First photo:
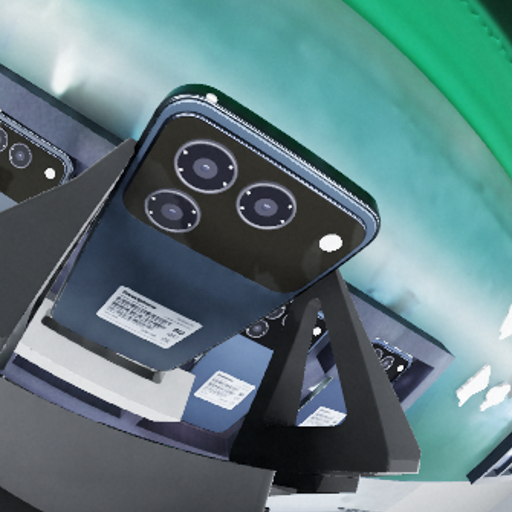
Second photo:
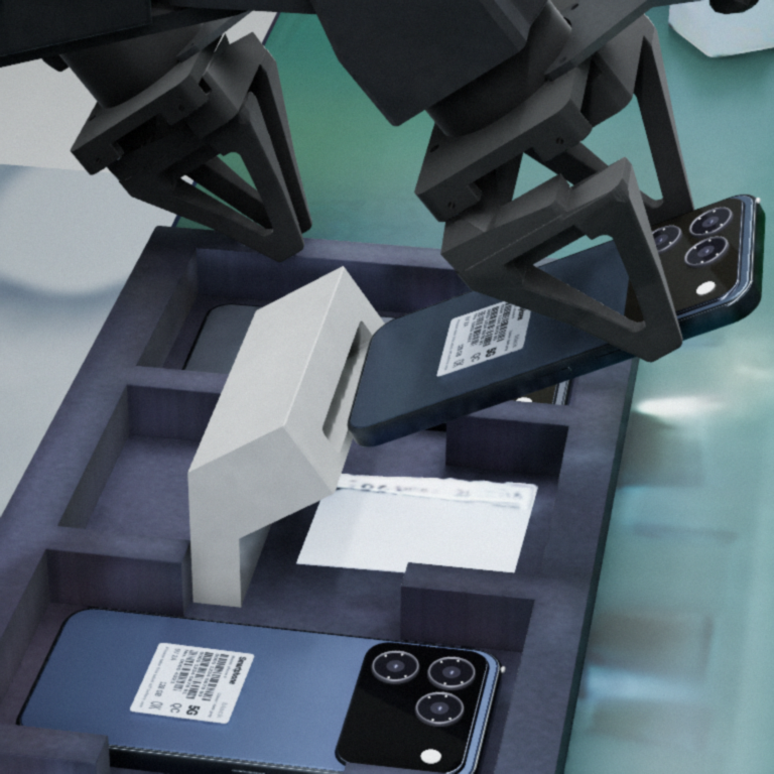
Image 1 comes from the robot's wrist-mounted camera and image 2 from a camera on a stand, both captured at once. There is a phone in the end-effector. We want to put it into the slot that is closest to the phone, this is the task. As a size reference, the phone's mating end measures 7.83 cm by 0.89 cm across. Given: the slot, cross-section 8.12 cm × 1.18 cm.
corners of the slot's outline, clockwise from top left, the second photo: (360, 318), (377, 341), (339, 454), (320, 430)
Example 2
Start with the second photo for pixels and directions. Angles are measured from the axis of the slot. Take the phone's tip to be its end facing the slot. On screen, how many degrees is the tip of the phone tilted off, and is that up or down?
5°, up
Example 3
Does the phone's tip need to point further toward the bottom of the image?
Yes
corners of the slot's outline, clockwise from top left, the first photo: (48, 306), (167, 368), (160, 385), (39, 322)
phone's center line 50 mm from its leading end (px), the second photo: (480, 345)
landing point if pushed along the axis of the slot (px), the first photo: (108, 344)
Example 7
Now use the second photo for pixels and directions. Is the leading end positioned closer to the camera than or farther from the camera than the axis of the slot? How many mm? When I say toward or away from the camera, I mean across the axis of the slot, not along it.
0 mm
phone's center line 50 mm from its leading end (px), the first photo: (141, 314)
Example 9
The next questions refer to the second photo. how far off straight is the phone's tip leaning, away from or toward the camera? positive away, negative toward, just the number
-4°
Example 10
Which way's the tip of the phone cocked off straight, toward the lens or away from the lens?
Toward
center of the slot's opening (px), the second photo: (350, 384)
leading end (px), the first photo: (110, 343)
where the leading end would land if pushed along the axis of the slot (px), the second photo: (354, 393)
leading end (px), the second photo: (361, 389)
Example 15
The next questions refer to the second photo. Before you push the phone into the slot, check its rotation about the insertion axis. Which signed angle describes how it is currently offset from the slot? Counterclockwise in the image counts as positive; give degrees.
+2°
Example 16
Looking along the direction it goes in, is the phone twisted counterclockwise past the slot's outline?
Yes.
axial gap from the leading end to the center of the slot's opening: 3 mm
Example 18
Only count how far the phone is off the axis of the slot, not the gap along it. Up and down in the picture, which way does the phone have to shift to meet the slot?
Up
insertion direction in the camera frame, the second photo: [-0.82, 0.40, 0.41]
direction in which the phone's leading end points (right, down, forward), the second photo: [-0.88, 0.32, 0.35]
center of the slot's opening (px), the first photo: (104, 348)
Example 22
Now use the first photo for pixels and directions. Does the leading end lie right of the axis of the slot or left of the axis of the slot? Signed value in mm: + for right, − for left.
2
